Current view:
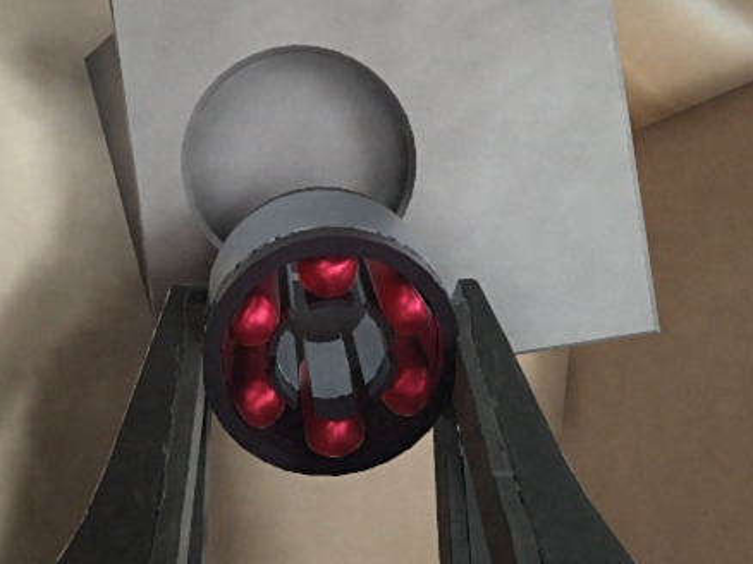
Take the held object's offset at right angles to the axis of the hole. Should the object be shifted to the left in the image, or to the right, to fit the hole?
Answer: It should be shifted to the left.
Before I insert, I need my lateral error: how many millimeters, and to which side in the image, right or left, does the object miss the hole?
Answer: 3.3 mm, right
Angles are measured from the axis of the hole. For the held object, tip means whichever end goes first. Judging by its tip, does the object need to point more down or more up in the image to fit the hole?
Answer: down
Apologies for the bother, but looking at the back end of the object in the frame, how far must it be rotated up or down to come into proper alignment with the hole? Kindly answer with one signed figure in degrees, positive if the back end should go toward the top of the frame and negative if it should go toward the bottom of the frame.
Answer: +14°
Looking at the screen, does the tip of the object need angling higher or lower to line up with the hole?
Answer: Lower
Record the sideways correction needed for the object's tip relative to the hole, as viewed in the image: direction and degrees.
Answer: Right, 3°
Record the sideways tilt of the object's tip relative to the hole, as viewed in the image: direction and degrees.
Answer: Left, 3°
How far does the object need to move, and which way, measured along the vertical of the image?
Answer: 20.7 mm toward the top
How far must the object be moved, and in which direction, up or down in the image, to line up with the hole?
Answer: 20.7 mm up
